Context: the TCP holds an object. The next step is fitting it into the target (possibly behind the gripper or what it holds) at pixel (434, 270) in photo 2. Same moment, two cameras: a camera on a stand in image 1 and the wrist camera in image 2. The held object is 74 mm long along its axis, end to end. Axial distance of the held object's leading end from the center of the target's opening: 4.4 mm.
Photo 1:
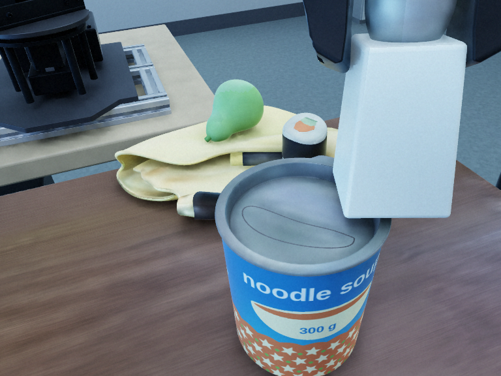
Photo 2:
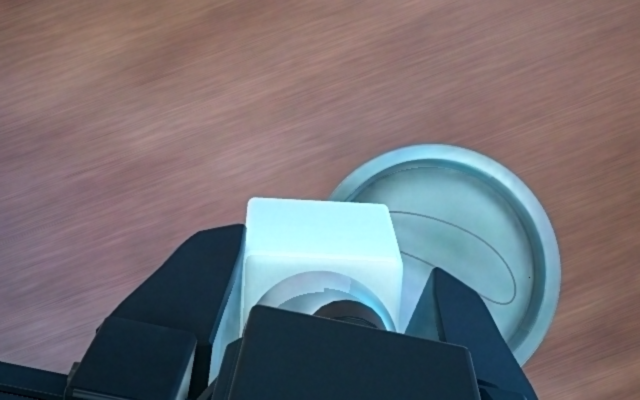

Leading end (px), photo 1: [384, 193]
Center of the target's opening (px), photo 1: [301, 205]
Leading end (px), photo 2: [314, 272]
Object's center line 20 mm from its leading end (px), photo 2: [315, 289]
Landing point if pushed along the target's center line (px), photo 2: [314, 271]
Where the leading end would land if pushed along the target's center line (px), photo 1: [382, 202]

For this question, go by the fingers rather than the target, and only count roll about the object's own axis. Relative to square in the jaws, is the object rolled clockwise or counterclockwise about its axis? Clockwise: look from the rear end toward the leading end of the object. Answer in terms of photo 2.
Counterclockwise

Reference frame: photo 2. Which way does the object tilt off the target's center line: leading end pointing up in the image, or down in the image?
Up

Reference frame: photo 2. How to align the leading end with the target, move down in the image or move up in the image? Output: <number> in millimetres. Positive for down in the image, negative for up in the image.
0
